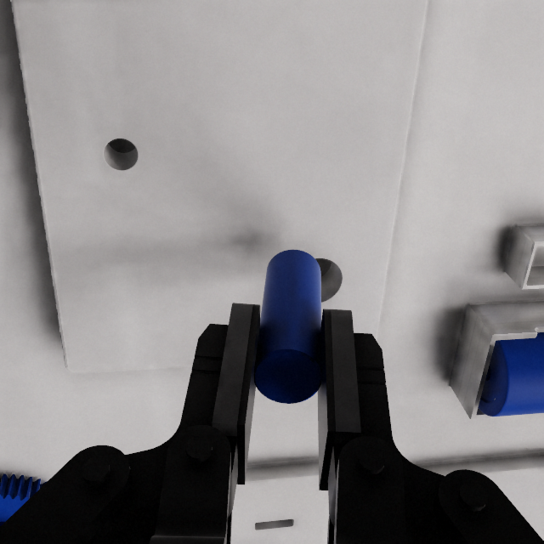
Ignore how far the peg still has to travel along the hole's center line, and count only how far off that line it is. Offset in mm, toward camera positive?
13.8 mm
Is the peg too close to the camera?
Yes.
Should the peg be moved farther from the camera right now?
Yes
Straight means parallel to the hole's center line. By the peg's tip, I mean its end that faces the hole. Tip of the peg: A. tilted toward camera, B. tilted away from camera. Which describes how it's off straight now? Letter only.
B
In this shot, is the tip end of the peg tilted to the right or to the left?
It's tilted to the right.
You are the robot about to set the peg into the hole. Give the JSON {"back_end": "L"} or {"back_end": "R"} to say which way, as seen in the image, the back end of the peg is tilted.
{"back_end": "L"}
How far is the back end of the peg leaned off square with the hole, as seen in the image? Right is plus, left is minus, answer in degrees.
-11°
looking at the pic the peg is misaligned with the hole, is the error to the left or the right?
to the left
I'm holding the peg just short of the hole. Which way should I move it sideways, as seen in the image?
Right.
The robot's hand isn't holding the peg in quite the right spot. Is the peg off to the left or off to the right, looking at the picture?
It's off to the left.
